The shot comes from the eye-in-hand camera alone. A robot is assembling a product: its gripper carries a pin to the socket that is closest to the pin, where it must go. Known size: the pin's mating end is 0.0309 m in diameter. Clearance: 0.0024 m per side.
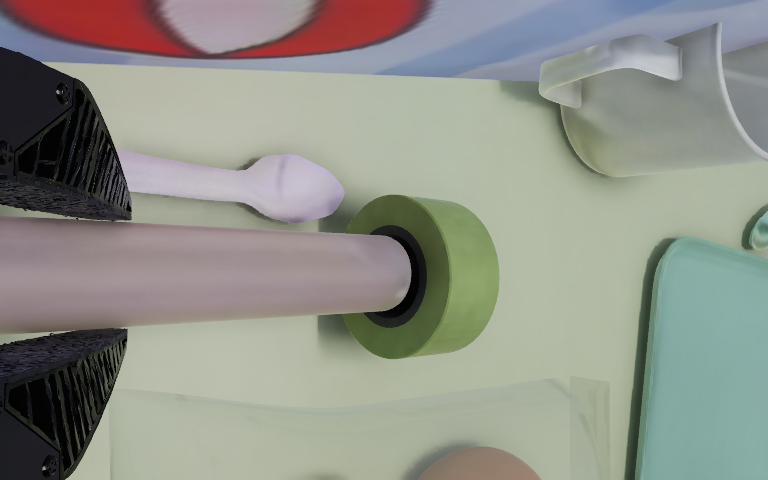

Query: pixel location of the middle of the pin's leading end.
[385, 273]

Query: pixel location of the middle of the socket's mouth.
[387, 276]

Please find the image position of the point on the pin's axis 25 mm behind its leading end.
[339, 273]

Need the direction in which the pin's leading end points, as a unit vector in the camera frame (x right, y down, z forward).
[0.70, 0.03, 0.72]

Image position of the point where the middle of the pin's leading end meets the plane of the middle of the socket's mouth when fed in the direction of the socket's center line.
[398, 273]

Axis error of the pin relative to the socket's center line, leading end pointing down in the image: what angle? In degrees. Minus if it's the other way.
0

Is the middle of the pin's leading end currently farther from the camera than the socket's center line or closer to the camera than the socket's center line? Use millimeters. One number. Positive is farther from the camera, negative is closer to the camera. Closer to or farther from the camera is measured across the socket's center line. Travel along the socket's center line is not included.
-6.5

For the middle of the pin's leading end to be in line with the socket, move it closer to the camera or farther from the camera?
farther

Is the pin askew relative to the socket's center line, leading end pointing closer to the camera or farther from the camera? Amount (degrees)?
1° farther

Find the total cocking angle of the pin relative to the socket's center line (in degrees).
1
